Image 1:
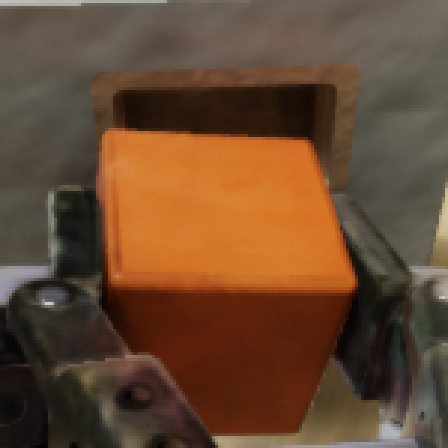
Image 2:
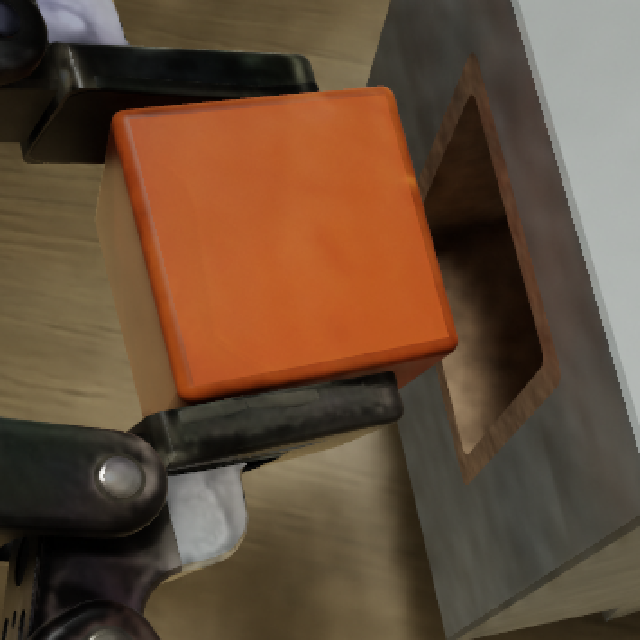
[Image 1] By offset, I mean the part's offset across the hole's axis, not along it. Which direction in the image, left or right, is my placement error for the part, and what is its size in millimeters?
Left, 6.5 mm
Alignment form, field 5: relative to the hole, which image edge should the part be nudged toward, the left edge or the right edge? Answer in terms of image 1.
Right edge
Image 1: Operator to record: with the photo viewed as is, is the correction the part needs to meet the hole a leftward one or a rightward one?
Rightward
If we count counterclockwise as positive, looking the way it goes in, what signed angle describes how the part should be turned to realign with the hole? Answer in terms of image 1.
10°
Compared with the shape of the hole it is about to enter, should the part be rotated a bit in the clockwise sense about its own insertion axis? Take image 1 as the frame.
No
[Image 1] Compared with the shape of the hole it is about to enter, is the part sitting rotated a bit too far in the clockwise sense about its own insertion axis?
Yes
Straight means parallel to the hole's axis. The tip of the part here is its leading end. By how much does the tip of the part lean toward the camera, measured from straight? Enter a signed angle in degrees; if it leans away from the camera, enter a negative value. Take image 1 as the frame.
-3°
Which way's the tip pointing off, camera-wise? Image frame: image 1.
Away from the camera.
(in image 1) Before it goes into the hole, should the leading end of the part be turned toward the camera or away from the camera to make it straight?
toward
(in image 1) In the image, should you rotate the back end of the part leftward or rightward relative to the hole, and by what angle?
Leftward, 5°
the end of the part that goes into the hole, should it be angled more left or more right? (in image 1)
right
